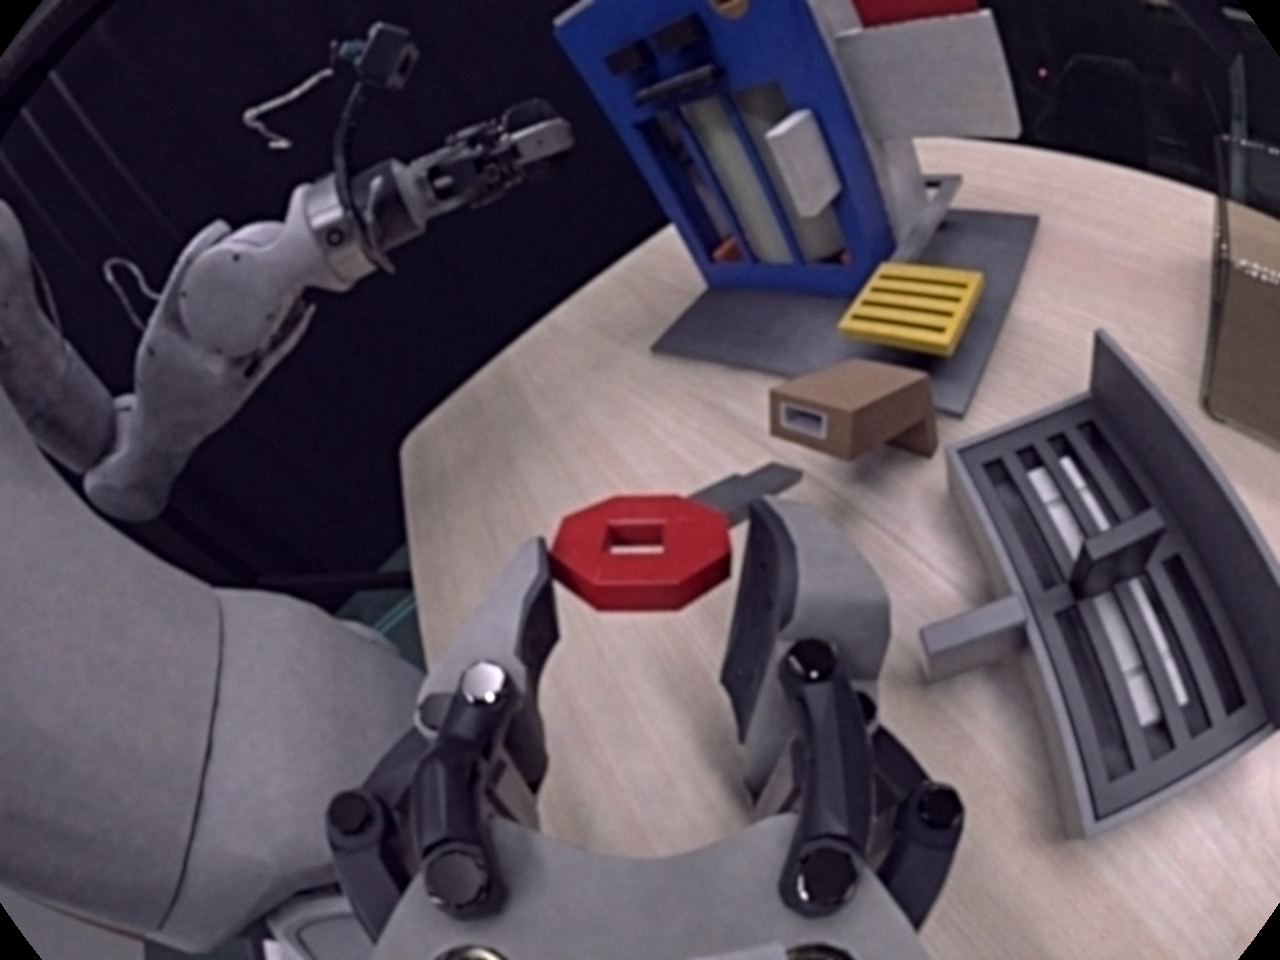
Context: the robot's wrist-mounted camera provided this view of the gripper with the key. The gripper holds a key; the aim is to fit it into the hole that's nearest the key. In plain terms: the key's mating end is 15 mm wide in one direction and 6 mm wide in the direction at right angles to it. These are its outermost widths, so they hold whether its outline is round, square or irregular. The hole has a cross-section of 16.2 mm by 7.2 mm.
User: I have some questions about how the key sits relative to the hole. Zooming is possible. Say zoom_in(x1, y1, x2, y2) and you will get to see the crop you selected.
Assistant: zoom_in(660, 360, 910, 610)
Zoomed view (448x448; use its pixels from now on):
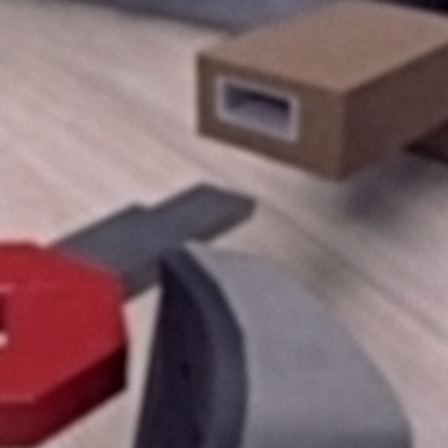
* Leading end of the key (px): [234, 195]
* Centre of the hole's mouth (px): [255, 108]
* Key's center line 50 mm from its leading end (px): [43, 295]
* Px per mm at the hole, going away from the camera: 4.0
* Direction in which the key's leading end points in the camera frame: [0.74, -0.30, 0.59]

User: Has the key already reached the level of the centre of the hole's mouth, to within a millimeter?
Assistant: No
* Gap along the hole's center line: 8 mm
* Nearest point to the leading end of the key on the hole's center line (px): [227, 120]
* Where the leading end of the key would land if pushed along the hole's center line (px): [263, 180]

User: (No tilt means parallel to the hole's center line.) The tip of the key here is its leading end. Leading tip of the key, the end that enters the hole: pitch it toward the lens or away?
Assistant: Toward the lens

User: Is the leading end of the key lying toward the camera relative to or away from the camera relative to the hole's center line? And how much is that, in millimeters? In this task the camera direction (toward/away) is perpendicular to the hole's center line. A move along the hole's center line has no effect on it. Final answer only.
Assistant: Away, 6 mm
